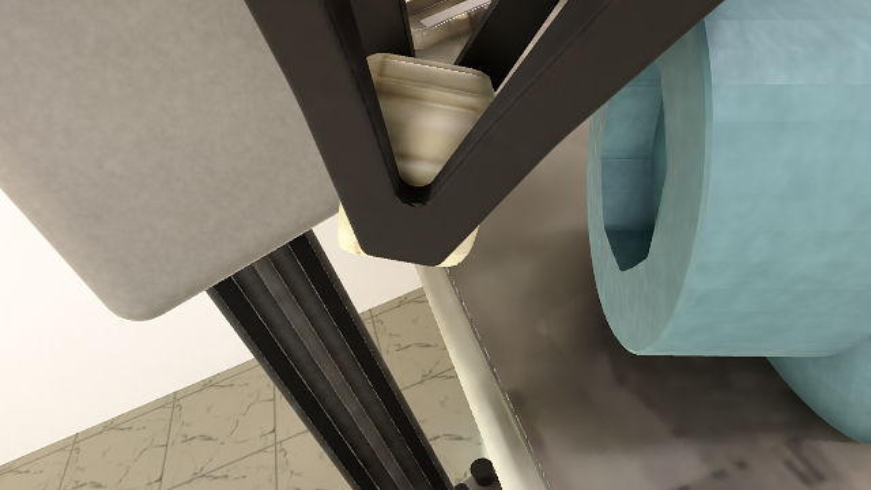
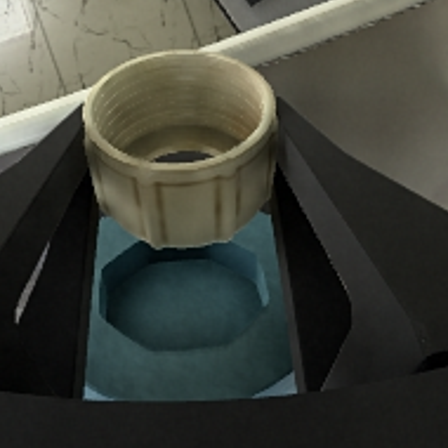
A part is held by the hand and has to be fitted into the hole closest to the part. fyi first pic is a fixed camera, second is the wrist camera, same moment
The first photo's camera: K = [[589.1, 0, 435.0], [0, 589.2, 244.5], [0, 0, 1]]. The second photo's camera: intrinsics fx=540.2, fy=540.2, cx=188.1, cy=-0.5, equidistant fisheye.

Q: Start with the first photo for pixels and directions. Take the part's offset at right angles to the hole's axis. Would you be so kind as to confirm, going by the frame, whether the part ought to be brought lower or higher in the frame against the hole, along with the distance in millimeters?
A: Higher, 2.5 mm

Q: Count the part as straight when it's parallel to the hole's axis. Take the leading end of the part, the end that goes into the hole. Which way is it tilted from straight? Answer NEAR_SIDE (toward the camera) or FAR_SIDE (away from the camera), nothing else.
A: FAR_SIDE

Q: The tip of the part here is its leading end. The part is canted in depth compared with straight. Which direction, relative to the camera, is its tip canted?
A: Away from the camera

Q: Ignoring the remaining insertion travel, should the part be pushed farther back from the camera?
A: No.

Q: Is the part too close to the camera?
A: No.

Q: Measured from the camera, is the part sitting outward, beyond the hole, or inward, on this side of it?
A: Outward

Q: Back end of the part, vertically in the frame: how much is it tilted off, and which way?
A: 9°, up
